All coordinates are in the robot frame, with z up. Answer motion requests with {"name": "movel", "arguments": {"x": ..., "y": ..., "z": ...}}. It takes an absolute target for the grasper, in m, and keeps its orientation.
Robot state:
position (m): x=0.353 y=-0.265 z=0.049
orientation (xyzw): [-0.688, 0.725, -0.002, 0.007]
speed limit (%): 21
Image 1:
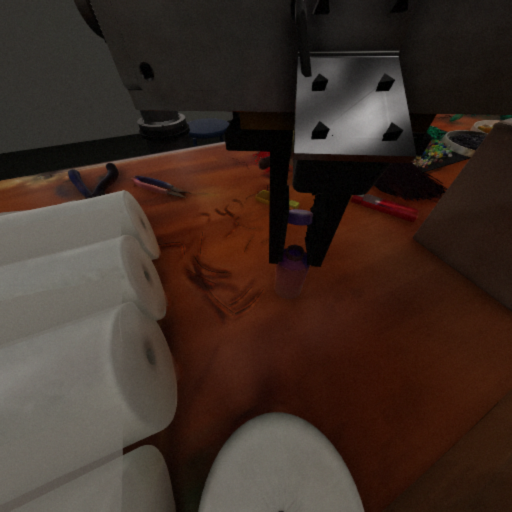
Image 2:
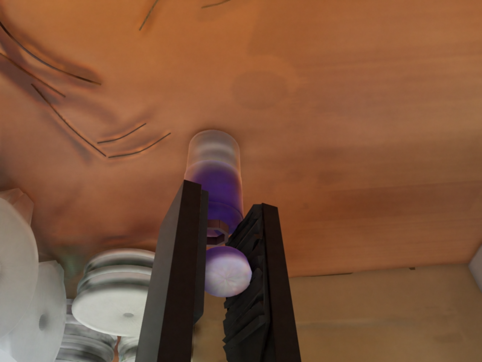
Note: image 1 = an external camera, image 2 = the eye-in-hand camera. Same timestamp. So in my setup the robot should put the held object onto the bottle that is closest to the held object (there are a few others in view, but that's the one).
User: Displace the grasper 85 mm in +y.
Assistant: {"name": "movel", "arguments": {"x": 0.353, "y": -0.180, "z": 0.049}}
